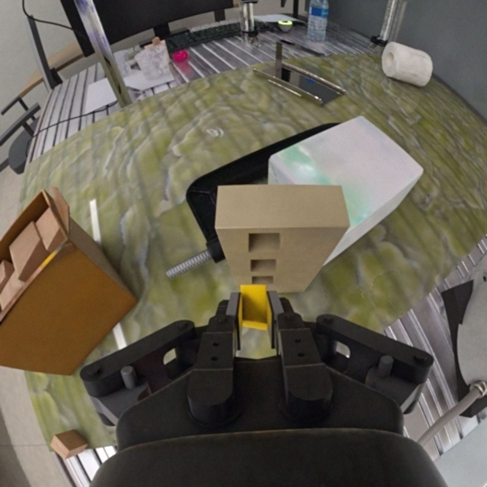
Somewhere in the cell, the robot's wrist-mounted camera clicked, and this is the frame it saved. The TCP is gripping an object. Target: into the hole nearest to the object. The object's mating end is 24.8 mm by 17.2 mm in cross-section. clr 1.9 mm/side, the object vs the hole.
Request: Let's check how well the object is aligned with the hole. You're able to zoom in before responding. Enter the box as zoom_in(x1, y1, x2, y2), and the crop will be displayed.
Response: zoom_in(190, 230, 320, 360)
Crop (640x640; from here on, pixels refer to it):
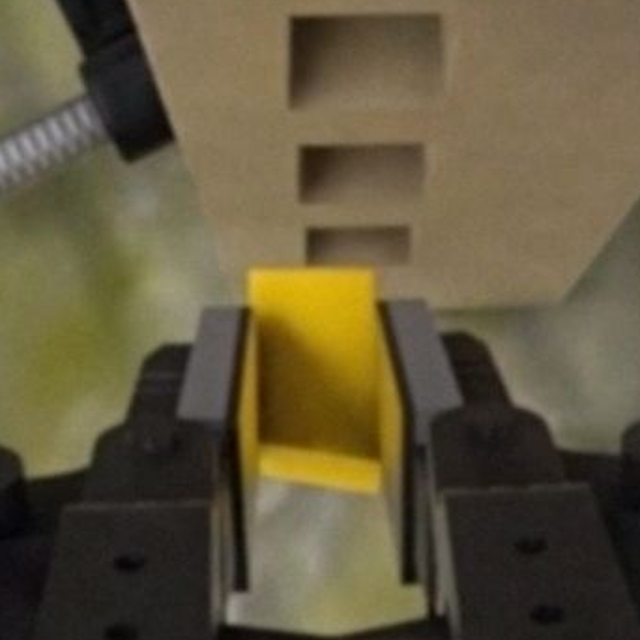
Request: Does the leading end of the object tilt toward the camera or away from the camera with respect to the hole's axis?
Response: Away
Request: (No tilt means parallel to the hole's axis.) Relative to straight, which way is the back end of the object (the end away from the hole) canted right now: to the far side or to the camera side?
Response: Camera side
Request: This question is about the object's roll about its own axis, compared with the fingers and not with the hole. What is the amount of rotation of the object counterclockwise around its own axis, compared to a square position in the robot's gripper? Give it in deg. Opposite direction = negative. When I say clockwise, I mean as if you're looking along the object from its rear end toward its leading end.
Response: 0.9
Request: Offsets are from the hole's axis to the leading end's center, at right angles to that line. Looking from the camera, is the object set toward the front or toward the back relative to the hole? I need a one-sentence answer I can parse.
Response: It is set toward the front.
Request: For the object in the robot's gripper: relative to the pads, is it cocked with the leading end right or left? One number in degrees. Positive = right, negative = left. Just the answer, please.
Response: 2.2
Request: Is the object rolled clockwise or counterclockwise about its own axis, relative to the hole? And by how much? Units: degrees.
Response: 0.2° clockwise
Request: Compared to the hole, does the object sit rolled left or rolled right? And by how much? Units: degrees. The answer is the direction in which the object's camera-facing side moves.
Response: 0.2° right
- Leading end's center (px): [313, 297]
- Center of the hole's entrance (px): [363, 176]
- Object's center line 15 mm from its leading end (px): [313, 398]
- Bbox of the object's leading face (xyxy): [249, 266, 375, 322]
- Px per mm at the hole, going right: 6.5
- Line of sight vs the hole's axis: 71.2°
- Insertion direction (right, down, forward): [0.01, -0.91, 0.41]
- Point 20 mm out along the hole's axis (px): [365, 303]
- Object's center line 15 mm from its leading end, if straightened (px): [313, 400]
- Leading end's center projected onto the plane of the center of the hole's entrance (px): [313, 164]
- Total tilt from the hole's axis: 5.5°
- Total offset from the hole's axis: 9 mm
